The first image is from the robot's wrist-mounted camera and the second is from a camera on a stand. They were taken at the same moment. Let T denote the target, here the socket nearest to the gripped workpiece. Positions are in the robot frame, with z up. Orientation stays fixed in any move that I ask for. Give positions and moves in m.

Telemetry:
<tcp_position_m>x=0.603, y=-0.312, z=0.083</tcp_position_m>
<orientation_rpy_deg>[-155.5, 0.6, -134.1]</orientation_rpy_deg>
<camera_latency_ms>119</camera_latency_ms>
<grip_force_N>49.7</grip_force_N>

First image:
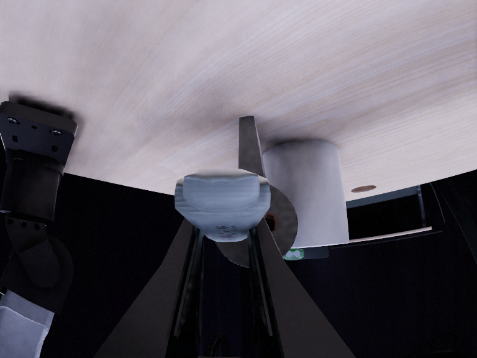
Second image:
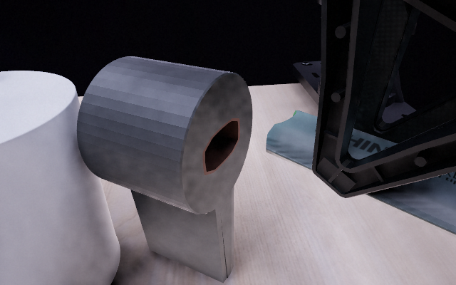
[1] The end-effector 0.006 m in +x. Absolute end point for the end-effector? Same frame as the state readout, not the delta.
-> x=0.609, y=-0.312, z=0.083

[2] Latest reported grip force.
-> 49.7 N
